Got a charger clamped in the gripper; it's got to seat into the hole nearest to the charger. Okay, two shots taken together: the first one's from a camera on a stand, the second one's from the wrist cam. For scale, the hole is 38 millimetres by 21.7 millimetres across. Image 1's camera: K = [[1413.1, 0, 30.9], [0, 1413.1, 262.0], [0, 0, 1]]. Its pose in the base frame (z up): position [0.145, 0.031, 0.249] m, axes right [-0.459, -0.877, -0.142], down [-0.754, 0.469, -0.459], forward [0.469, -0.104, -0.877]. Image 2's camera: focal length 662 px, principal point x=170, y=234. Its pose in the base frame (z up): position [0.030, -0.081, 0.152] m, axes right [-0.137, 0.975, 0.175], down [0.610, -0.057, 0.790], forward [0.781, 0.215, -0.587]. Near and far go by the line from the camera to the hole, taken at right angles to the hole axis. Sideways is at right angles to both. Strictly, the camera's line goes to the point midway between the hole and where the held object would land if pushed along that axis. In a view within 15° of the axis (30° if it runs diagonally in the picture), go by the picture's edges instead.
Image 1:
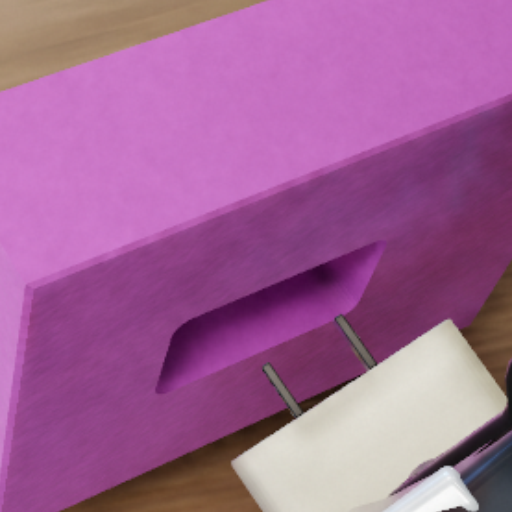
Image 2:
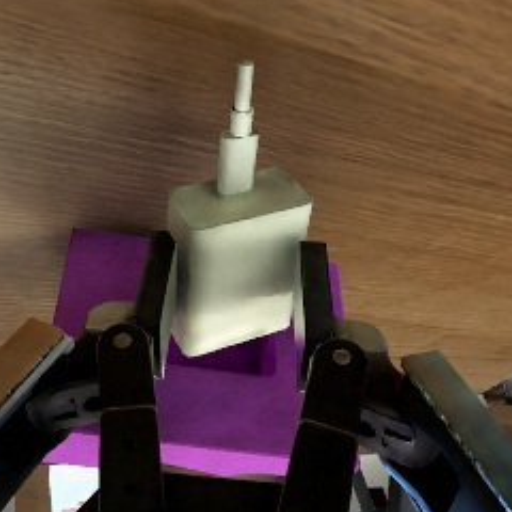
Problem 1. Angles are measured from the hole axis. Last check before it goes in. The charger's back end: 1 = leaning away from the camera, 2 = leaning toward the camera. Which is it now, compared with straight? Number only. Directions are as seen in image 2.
1
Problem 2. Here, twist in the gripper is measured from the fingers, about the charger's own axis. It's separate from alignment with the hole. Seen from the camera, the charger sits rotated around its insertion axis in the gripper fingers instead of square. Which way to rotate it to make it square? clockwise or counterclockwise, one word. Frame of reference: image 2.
clockwise
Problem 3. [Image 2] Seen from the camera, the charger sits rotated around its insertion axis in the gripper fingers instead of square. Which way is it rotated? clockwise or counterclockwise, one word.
counterclockwise
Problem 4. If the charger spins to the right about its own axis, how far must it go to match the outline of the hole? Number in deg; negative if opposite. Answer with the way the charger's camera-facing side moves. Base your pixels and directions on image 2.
-26
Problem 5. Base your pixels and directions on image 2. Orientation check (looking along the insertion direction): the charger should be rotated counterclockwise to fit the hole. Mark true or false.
False
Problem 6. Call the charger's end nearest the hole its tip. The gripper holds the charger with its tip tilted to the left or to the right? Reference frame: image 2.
The tip is tilted to the right.
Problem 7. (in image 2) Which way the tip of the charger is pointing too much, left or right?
It points too much to the right.
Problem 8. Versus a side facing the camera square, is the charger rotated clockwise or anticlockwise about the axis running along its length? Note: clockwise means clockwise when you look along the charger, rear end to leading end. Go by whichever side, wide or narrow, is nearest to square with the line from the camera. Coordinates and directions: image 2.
anticlockwise
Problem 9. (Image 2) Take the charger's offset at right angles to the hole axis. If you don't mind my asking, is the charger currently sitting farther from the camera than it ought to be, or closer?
closer
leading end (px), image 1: x=300, y=341
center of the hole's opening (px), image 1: x=270, y=318
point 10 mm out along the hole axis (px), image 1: x=307, y=370
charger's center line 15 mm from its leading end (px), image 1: x=360, y=427
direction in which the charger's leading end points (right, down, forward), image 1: [-0.54, -0.82, 0.21]
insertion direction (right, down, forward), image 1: [-0.46, -0.75, 0.47]
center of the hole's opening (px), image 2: x=220, y=341
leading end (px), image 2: x=224, y=341
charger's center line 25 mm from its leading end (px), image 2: x=230, y=283
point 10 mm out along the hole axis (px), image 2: x=226, y=326
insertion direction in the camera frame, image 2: [-0.14, 0.61, 0.78]
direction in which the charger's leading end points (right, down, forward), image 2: [-0.02, 0.80, 0.61]
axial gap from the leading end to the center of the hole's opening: 6.8 mm
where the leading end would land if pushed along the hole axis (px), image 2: x=220, y=351
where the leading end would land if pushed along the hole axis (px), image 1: x=275, y=305
